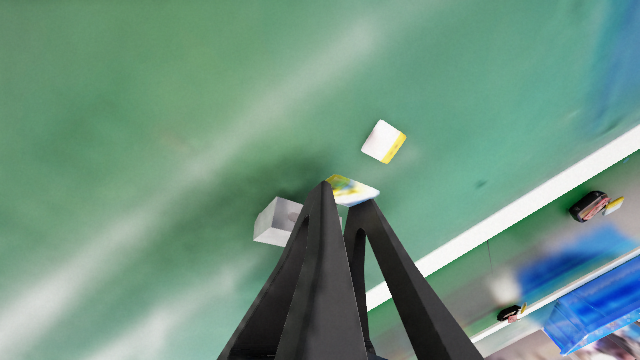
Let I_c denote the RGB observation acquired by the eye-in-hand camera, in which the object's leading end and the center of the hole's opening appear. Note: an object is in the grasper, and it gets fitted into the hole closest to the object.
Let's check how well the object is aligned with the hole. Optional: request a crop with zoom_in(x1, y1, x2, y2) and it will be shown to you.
zoom_in(260, 140, 400, 280)
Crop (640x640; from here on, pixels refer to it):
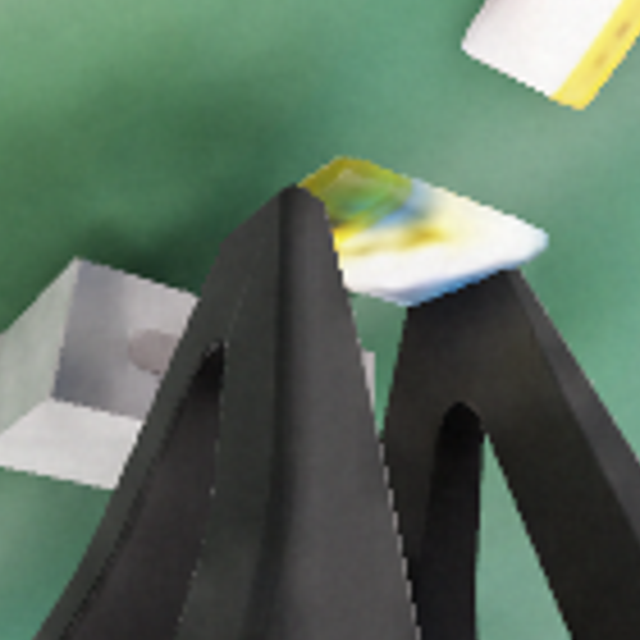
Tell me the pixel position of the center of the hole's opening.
(223, 371)
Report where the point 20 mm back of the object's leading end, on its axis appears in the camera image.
(440, 209)
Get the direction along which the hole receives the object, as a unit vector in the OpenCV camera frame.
[-0.53, 0.44, 0.73]
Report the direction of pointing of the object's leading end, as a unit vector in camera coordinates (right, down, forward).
[-0.49, 0.37, 0.79]
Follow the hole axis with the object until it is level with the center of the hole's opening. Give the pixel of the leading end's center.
(234, 328)
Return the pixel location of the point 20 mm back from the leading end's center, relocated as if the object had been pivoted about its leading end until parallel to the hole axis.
(446, 193)
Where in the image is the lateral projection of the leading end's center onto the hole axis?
(316, 317)
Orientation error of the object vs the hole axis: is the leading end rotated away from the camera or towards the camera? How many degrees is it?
away, 5.4°
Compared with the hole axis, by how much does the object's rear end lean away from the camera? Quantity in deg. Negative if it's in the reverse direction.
-5.4
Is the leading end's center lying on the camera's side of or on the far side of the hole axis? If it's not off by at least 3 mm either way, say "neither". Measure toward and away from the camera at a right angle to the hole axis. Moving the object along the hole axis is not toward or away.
far side
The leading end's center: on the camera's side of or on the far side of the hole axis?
far side
